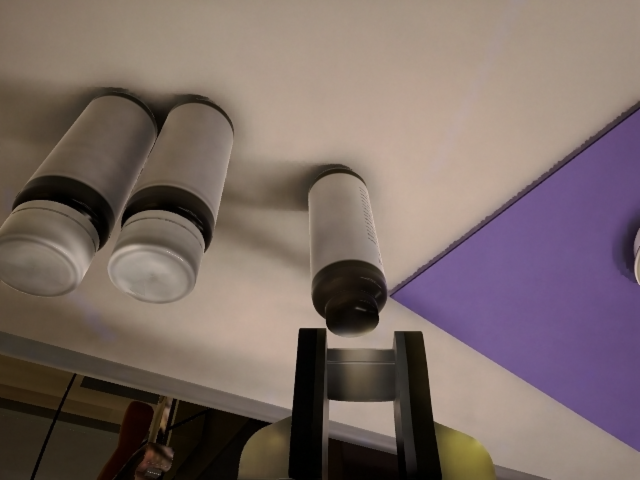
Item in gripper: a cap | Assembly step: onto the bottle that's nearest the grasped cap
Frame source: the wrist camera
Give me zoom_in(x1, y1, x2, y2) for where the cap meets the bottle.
zoom_in(250, 260, 420, 430)
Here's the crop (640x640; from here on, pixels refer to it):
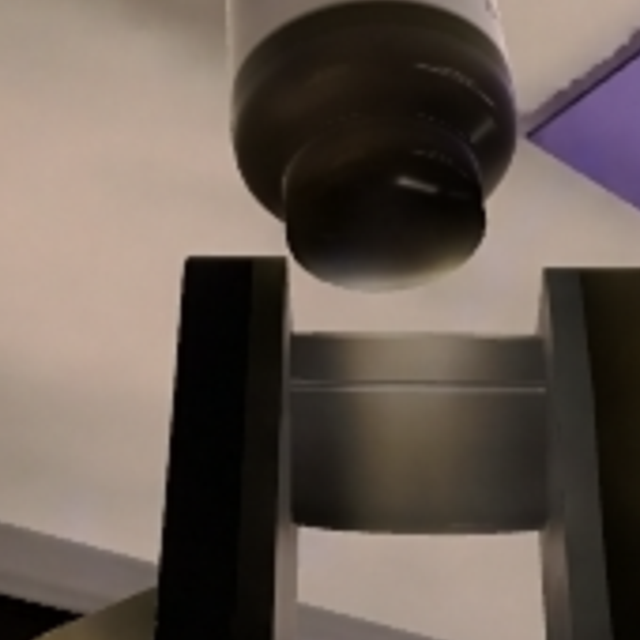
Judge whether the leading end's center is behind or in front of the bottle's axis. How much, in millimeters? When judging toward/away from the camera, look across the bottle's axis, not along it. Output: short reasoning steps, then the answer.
Leading end at [419, 334], bottle at [385, 229]
Gap along the axis ≈ 9.8 mm
Pushed straight on, it lands at [406, 233]
Its miss has a component of 5.6 px away from the viewer
Scale that way ≈ 8.01 px/mm
Offset = 5.6 / 8.01 = 0.7 mm
Answer: behind, 0.7 mm
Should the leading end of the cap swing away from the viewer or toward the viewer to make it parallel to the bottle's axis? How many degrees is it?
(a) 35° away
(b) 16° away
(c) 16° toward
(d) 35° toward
a
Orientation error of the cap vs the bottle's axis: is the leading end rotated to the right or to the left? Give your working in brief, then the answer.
Leading end at [419, 334]
10 mm back along its center line: [420, 473]
If it were straight, that would be at [433, 451]
The difference has a component of 15.4 px to the left
At about 13.78 px/mm, that's 15.4 / 13.78 = 1.1 mm
Its rear end leans asin(1.1 / 10) = 6° that way, so its leading end points to the right
Answer: right
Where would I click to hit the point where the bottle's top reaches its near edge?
[377, 163]
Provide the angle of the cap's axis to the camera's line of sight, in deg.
89°
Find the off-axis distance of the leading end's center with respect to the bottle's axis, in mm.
1.7 mm
